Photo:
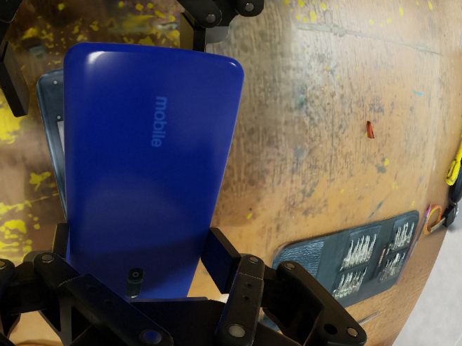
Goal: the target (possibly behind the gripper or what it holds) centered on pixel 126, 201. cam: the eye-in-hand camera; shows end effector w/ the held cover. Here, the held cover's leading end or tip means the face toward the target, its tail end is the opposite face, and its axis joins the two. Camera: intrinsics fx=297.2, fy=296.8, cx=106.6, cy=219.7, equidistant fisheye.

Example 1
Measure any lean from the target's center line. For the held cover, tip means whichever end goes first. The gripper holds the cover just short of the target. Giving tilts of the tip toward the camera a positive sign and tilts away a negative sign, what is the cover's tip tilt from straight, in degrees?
+8°
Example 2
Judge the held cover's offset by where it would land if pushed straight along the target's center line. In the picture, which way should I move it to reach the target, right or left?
left
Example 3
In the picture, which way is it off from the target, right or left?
right
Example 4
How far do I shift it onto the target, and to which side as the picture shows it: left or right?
7 mm to the left
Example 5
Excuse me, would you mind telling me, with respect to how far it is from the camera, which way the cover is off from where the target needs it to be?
Too near the camera
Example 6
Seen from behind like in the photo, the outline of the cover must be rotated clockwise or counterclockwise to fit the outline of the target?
counterclockwise
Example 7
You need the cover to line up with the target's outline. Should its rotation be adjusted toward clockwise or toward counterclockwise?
It should be adjusted toward counterclockwise.
